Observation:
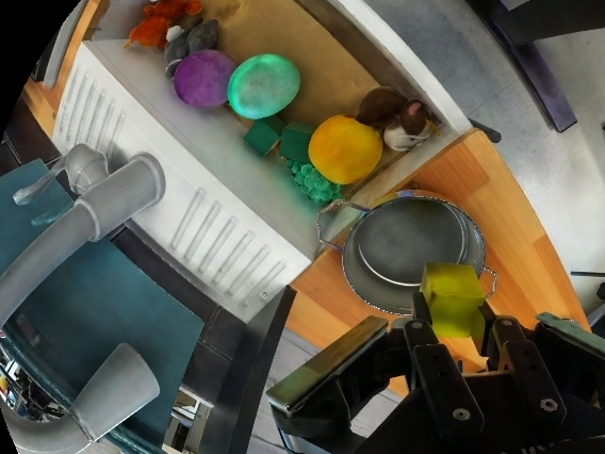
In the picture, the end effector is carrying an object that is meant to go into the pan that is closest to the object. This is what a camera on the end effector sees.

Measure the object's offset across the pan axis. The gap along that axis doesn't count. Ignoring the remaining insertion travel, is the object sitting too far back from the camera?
No.
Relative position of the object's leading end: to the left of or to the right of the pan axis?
Right
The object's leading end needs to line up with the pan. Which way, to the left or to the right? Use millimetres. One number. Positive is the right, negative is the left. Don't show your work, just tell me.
-16.0
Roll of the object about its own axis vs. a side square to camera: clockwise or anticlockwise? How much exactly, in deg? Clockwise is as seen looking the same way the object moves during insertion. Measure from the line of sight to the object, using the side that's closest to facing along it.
Clockwise, 24°
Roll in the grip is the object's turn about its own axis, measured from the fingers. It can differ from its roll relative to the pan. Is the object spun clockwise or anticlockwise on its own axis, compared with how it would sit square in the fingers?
Clockwise
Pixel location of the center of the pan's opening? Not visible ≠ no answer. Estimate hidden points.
(414, 264)
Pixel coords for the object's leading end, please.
(444, 284)
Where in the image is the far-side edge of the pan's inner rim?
(425, 313)
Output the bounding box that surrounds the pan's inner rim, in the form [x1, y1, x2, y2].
[344, 199, 483, 314]
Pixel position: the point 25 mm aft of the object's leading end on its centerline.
(451, 313)
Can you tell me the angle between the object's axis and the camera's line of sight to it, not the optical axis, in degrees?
39°
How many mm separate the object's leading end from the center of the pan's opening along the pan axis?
29.3 mm
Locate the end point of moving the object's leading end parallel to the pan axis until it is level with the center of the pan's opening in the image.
(437, 257)
